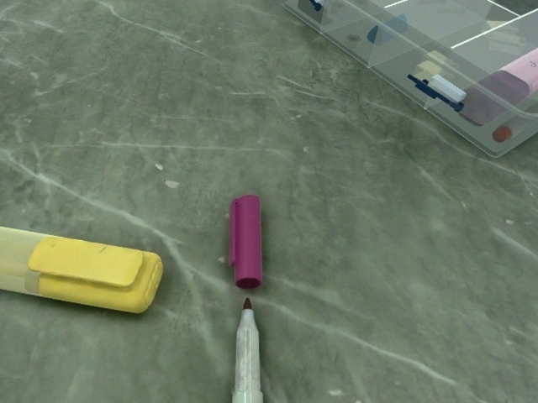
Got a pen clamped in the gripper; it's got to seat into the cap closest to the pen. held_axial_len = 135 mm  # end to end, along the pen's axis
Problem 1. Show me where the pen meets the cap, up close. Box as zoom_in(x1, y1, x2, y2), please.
zoom_in(180, 270, 290, 380)
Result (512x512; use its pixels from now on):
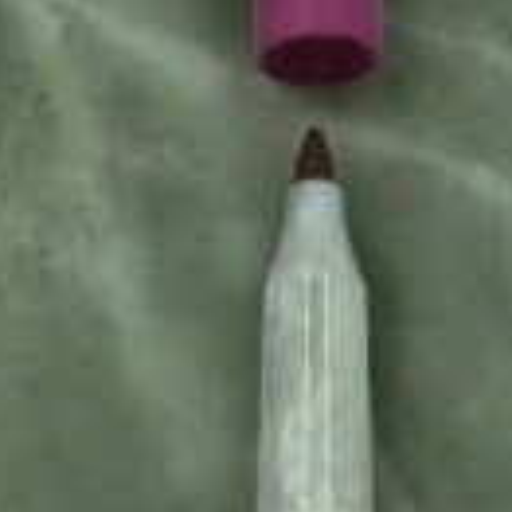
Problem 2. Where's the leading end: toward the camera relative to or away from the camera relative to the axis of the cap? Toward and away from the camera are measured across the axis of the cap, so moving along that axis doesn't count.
away
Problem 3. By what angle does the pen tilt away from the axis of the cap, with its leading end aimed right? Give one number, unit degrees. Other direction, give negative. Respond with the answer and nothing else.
1
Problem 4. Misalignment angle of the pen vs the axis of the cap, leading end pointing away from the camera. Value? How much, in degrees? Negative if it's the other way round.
3
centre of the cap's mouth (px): (319, 61)
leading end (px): (314, 129)
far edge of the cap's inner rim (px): (319, 85)
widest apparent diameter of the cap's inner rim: 110 px
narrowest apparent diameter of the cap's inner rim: 49 px
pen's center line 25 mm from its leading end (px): (314, 433)
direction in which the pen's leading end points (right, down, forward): [-0.03, -0.76, 0.65]
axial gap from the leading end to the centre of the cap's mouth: 5.5 mm
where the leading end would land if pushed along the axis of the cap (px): (314, 69)
